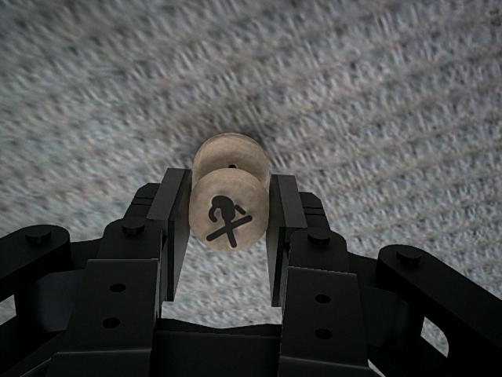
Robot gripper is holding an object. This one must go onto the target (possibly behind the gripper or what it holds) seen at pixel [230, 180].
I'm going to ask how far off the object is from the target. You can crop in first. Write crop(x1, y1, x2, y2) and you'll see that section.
crop(180, 130, 310, 260)
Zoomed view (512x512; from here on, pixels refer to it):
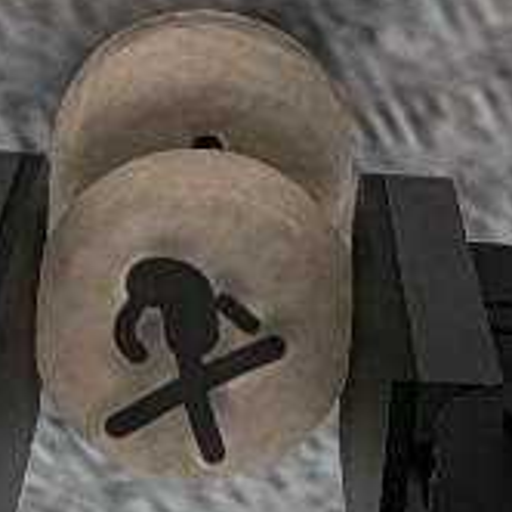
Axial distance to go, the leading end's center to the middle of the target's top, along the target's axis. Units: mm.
10.3 mm
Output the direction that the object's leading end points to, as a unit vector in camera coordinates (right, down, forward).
[-0.01, -0.38, 0.92]
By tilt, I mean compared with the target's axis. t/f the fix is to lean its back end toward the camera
false
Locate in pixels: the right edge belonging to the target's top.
[344, 210]
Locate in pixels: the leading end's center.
[197, 286]
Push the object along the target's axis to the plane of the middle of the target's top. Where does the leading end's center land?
[203, 202]
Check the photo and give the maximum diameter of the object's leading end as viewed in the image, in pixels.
305 px
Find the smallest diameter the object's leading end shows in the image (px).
278 px
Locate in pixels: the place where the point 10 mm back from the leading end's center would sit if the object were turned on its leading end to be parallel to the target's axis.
[190, 375]
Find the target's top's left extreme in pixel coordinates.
[53, 187]
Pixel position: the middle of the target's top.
[199, 199]
